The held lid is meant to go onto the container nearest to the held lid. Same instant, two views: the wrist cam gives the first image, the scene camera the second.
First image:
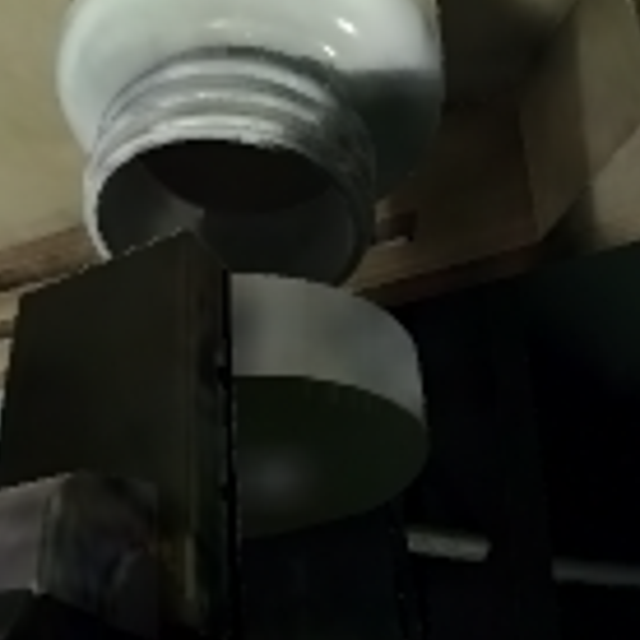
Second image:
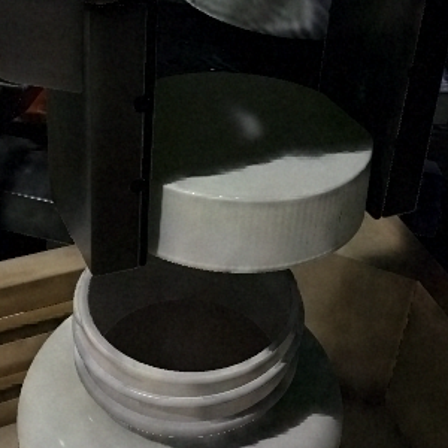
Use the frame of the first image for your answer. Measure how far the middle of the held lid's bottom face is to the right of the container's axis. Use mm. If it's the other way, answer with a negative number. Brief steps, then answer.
Leading end at (241, 382), container at (224, 233)
Gap along the axis ≈ 17.6 mm
Pushed straight on, it lands at (255, 262)
Its miss has a component of 34.8 px right
Scale that way ≈ 8.11 px/mm
Offset = 34.8 / 8.11 = 4.3 mm
=> 4.3

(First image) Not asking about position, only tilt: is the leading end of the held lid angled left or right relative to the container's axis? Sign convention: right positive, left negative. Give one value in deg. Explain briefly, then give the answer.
Leading end at (241, 382)
10 mm back along its center line: (245, 461)
If it were straight, that would be at (233, 461)
The difference has a component of 11.9 px right
At about 9.38 px/mm, that's 11.9 / 9.38 = 1.3 mm
Its tail end leans asin(1.3 / 10) = 7° that way, so its leading end points left
=> -7

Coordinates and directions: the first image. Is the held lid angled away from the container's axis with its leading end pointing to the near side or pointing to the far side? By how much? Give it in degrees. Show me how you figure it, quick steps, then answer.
Leading end at (241, 382)
10 mm back along its center line: (245, 461)
If it were straight, that would be at (233, 461)
The difference has a component of 0.9 px to the near side
At about 3.97 px/mm, that's 0.9 / 3.97 = 0.2 mm
Its tail end leans asin(0.2 / 10) = 1° that way, so its leading end points to the far side
=> far side, 1 degree

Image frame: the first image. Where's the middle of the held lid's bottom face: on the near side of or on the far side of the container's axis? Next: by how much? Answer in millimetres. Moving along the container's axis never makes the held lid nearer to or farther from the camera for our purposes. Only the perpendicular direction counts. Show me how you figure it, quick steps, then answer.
The first image: leading end at (241, 382), container at (224, 233)
The second image: leading end at (232, 193), container at (189, 291)
Let g be the gap along the axis, d the offset away from the first image's camera, and s the offset to the right in the first image
s ≈ 4.3 mm
In the first image it looks 16.4 mm out along the axis: 0.76 g + 0.64 d - 0.02 s = 16.4
In the second image it looks 5.5 mm across the axis (right is positive): 0.98 d + 0.18 s = 5.5
Solving: g = 17.6 mm, d = 4.8 mm
=> far side, 4.8 mm

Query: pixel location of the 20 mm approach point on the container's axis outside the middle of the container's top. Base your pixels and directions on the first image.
(203, 374)

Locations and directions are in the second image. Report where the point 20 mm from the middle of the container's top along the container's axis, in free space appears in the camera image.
(195, 193)

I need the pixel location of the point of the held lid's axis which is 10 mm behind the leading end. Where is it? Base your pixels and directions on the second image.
(237, 134)

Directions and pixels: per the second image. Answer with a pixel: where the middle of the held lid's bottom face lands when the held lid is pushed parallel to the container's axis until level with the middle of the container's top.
(224, 277)

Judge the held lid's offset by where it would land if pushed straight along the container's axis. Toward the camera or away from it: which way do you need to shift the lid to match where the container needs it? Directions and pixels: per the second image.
Toward
